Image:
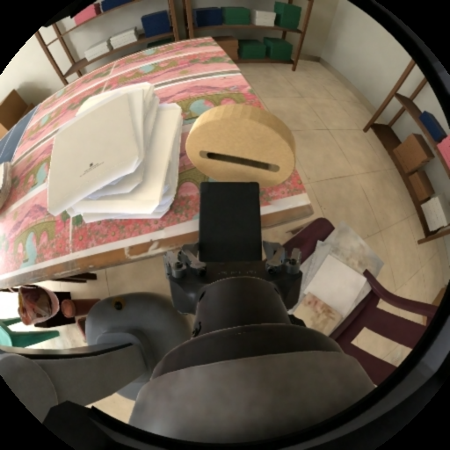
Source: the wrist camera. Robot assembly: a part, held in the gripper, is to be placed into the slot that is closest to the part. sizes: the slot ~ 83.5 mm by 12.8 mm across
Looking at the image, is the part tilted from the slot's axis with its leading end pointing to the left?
Yes
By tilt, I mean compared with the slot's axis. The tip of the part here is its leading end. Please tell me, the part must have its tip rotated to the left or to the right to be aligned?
To the right.
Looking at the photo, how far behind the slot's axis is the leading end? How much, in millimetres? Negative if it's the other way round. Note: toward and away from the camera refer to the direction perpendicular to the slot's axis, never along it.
31.5
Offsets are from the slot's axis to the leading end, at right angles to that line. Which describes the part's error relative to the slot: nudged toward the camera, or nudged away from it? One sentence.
It's nudged away from the camera.
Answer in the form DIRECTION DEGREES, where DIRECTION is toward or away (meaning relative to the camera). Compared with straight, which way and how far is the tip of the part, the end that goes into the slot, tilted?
toward 3
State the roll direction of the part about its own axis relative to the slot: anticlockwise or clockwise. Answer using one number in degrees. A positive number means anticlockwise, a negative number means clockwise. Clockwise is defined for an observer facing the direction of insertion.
-1
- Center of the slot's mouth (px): [239, 160]
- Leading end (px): [229, 181]
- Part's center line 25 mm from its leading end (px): [229, 198]
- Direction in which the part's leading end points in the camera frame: [-0.01, -0.98, 0.22]
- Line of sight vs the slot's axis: 53°
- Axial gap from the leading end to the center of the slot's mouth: 15.3 mm
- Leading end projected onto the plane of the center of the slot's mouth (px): [231, 172]
